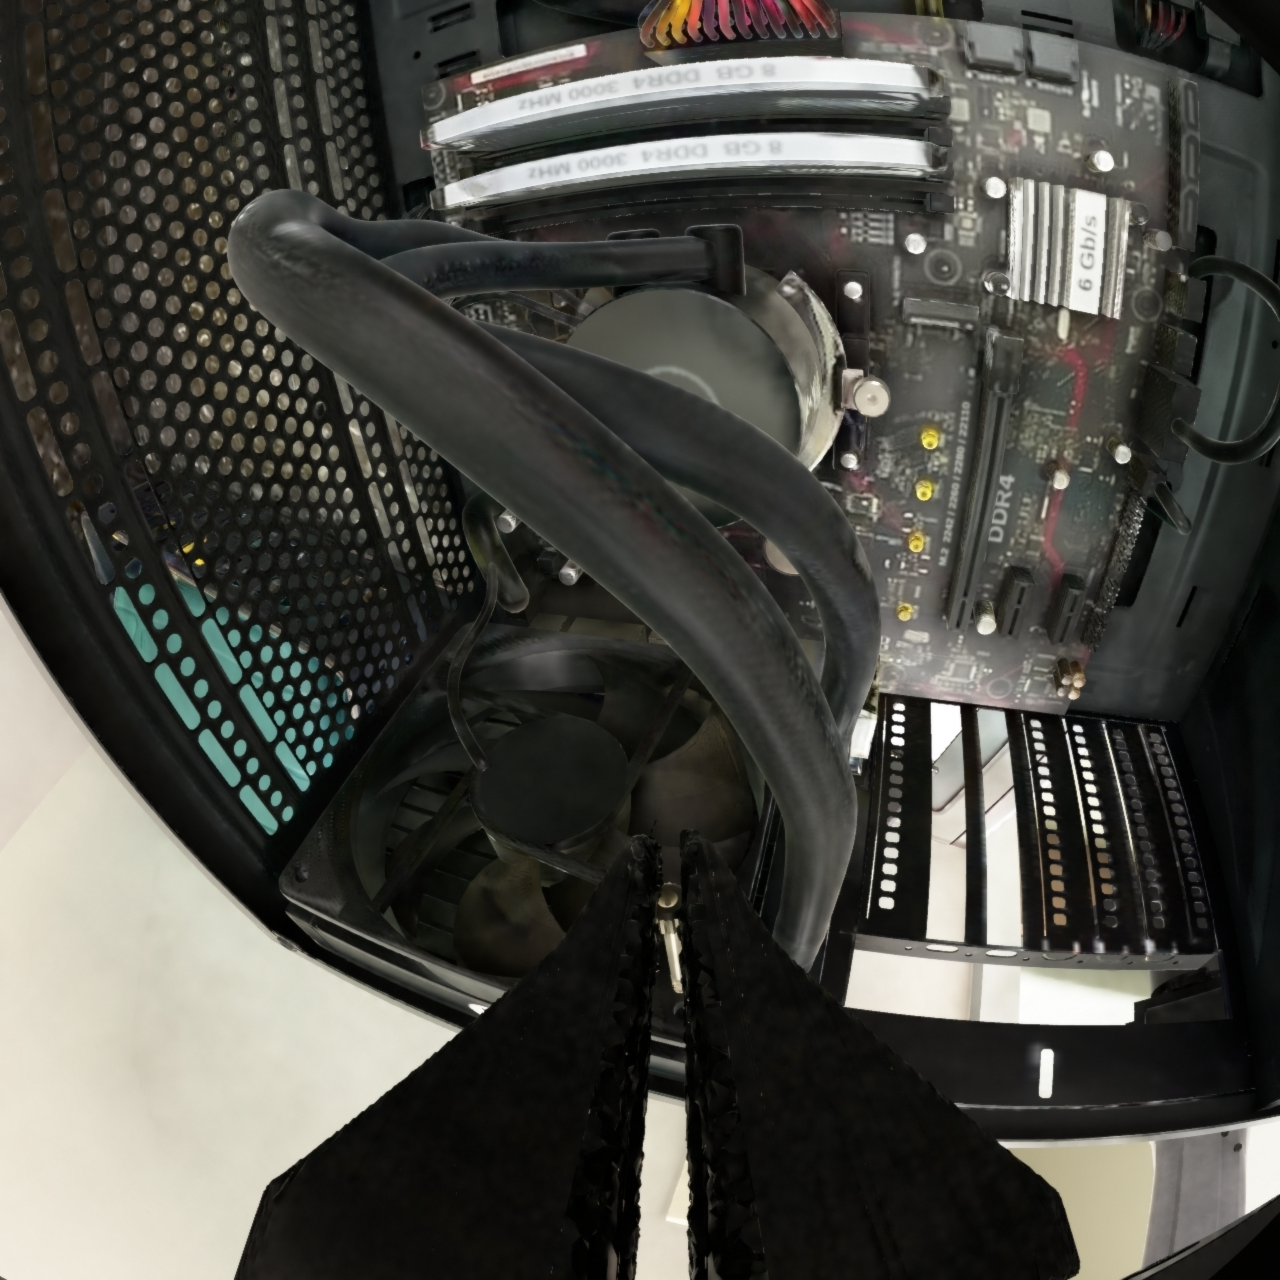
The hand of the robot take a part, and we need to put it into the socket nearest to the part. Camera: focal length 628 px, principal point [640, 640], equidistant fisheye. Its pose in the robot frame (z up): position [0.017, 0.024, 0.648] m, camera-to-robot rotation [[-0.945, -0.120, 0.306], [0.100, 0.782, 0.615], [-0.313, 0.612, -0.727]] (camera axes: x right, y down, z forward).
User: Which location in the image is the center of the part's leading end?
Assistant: [681, 986]
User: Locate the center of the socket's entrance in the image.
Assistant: [684, 1010]
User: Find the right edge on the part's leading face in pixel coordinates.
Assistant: [689, 985]
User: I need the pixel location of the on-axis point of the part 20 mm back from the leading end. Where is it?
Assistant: [674, 943]
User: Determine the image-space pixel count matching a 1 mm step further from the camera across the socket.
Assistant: 4.4
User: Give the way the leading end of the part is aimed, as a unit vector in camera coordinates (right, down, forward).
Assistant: [0.11, 0.82, 0.56]
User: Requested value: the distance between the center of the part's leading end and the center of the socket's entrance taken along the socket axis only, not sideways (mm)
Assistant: 1.2
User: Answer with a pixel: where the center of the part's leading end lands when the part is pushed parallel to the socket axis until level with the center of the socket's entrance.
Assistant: [681, 988]
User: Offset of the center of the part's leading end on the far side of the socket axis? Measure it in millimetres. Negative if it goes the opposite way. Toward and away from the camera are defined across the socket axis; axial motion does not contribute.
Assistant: 5.1
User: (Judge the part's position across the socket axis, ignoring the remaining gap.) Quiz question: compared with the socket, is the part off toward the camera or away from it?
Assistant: Away from it
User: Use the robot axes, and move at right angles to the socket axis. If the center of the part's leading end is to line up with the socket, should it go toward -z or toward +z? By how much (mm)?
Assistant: 4.7 mm +z
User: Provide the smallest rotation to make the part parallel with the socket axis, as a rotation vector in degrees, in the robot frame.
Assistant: [-4, 0, -2]
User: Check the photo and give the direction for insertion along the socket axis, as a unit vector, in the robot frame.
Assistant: [0.00, 1.00, 0.00]
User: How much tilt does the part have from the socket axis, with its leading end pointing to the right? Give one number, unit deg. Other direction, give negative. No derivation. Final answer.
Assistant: 0
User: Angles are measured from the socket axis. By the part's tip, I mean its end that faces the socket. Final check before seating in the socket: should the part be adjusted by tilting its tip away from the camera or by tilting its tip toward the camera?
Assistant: It should be adjusted by tilting its tip 4° away from the camera.
